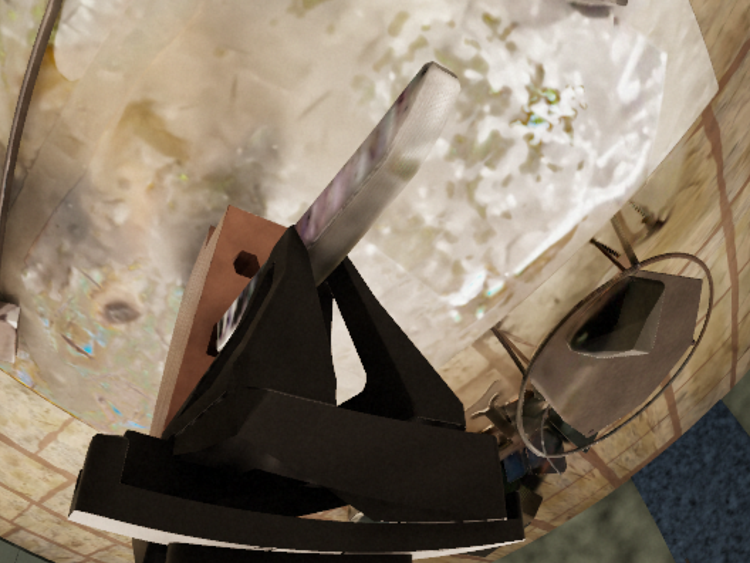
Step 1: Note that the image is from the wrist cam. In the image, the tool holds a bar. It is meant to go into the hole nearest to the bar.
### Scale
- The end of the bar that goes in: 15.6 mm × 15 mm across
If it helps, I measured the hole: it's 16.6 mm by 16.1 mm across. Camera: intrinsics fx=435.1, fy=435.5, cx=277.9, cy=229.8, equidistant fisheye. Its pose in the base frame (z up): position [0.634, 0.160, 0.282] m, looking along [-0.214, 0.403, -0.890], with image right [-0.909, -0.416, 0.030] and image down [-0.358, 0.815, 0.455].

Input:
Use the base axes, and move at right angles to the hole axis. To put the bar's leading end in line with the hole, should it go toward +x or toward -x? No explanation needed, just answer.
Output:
+x
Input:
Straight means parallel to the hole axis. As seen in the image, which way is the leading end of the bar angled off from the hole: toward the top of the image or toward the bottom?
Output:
bottom
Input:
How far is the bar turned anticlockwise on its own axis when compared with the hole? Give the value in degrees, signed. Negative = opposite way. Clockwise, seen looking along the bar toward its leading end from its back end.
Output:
11
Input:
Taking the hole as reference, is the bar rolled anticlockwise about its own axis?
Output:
Yes
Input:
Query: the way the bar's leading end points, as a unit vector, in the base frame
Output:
[0.04, 0.93, -0.36]
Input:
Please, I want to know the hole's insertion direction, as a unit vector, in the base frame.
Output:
[0.00, 0.86, -0.52]
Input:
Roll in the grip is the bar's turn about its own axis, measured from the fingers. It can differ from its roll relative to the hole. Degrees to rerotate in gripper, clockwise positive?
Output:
+10°
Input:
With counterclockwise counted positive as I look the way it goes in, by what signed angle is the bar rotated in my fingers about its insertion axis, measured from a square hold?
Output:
10°
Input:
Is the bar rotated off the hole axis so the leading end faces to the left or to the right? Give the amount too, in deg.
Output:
Left, 4°
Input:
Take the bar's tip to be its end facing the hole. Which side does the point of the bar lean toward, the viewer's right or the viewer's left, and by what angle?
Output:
The viewer's left, 4°
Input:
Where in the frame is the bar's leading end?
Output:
(231, 339)
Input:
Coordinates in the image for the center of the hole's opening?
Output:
(226, 343)
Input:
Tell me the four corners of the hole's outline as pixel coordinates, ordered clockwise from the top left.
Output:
(214, 321), (245, 332), (238, 364), (205, 354)
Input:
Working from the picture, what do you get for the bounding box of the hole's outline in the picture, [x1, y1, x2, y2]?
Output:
[205, 321, 245, 364]
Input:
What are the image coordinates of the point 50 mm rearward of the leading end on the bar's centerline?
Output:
(278, 287)
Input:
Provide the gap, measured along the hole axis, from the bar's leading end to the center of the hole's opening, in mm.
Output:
3 mm
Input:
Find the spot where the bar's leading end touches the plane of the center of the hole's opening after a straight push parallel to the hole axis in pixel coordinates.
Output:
(229, 341)
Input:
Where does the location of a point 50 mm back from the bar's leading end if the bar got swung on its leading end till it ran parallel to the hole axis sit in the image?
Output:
(269, 306)
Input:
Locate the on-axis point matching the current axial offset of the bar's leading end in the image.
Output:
(228, 341)
